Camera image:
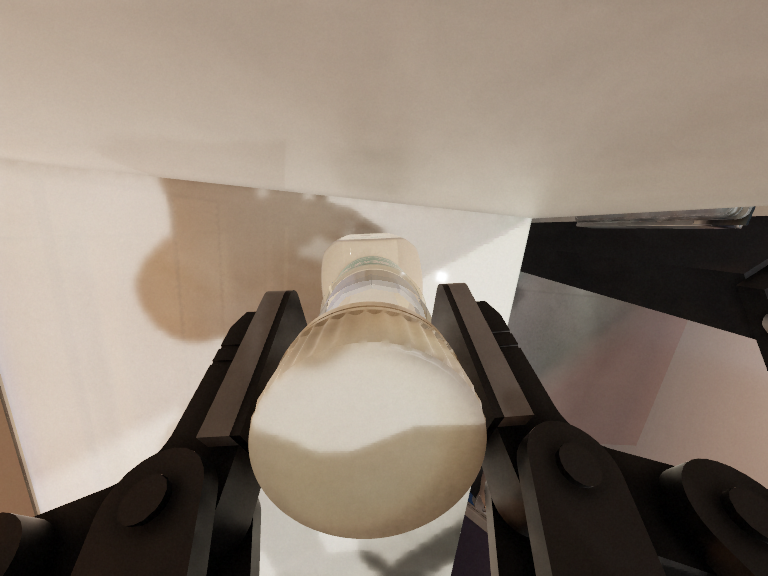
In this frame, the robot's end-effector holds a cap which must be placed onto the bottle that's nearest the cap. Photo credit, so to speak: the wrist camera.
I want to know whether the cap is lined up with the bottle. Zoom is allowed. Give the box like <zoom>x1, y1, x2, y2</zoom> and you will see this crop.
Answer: <zoom>210, 250, 520, 560</zoom>
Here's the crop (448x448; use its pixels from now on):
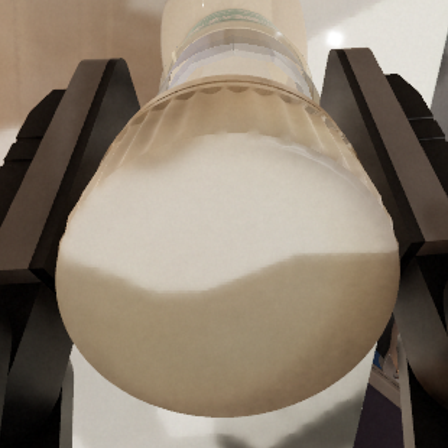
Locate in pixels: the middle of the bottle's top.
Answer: (239, 127)
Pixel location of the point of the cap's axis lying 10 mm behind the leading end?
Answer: (232, 236)
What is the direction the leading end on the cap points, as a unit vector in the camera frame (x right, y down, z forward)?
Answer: [-0.05, -0.22, 0.97]
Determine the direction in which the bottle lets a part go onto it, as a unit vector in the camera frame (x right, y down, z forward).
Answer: [-0.06, -0.24, 0.97]
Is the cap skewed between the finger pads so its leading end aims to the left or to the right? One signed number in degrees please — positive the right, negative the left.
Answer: 0
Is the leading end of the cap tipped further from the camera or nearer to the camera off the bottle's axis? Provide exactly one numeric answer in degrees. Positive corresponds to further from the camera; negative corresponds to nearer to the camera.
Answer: 1
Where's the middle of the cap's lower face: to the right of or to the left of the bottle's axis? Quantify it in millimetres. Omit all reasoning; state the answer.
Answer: 1.7 mm left
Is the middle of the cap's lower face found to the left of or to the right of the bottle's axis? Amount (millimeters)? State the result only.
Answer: 1.7 mm left
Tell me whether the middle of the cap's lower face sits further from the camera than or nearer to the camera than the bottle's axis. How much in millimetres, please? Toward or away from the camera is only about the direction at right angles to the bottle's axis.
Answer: 1.5 mm further
